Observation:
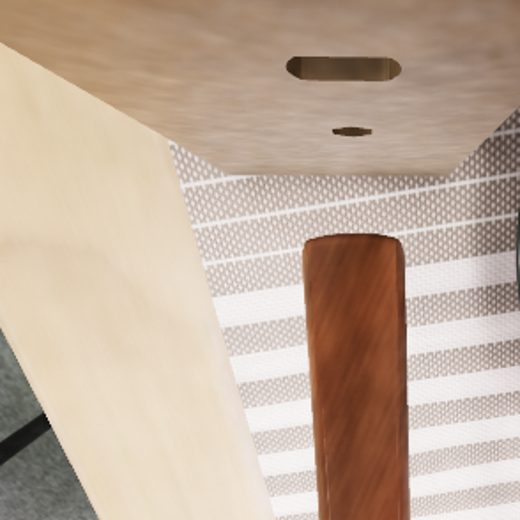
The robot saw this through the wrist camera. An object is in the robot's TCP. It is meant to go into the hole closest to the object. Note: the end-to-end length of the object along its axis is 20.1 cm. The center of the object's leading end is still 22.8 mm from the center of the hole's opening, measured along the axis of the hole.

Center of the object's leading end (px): [352, 239]
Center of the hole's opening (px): [344, 69]
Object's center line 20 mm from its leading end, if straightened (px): [357, 367]
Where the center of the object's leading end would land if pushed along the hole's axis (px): [345, 47]

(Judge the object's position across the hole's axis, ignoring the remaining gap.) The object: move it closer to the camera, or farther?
Farther

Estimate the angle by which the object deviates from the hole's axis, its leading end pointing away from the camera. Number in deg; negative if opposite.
+27

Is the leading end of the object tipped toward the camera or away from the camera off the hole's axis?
Away
